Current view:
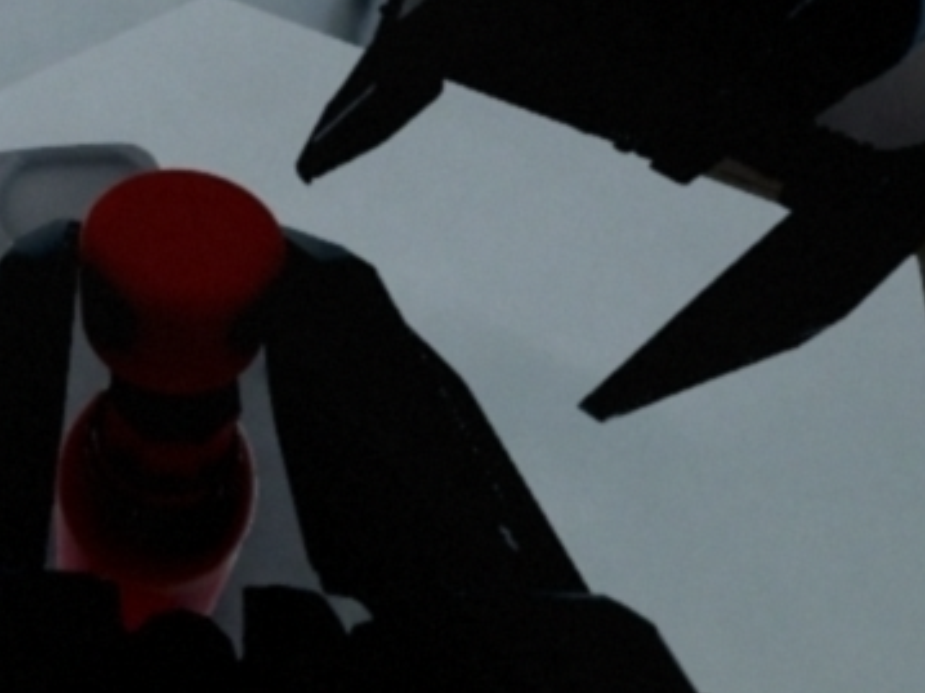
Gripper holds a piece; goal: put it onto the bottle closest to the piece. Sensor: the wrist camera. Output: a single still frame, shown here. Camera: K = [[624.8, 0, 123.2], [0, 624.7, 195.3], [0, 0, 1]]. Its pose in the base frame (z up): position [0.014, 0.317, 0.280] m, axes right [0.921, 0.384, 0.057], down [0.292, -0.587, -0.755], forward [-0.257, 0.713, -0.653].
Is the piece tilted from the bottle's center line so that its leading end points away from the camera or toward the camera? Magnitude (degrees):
away, 1°
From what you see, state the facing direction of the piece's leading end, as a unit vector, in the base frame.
[0.01, 0.02, -1.00]
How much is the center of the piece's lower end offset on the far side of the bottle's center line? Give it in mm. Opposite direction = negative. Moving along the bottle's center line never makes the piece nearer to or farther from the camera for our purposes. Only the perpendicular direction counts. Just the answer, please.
+1.9
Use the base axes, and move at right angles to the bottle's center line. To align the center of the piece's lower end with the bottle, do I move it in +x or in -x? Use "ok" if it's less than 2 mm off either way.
+x
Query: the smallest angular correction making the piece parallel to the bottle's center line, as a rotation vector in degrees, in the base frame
[-1, 1, 0]
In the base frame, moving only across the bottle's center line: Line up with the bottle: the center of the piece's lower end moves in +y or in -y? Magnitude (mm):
-y, 1.5 mm
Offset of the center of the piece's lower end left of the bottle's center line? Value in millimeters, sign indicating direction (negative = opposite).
+2.5
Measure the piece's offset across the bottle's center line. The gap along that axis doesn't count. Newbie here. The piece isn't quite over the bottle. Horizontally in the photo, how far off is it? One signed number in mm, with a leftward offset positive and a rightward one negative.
+2.5 mm
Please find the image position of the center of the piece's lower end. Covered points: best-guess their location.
(172, 313)
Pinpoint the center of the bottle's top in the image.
(174, 380)
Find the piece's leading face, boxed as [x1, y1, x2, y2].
[81, 247, 263, 395]
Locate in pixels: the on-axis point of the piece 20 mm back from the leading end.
(184, 228)
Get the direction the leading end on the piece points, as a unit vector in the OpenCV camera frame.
[-0.04, 0.75, 0.66]
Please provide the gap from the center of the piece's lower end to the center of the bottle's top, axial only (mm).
16.0 mm
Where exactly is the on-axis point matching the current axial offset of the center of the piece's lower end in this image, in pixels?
(185, 325)
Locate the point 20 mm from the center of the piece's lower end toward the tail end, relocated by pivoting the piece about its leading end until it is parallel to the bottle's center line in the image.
(187, 226)
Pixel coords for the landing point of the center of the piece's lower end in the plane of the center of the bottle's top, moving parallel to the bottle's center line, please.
(163, 368)
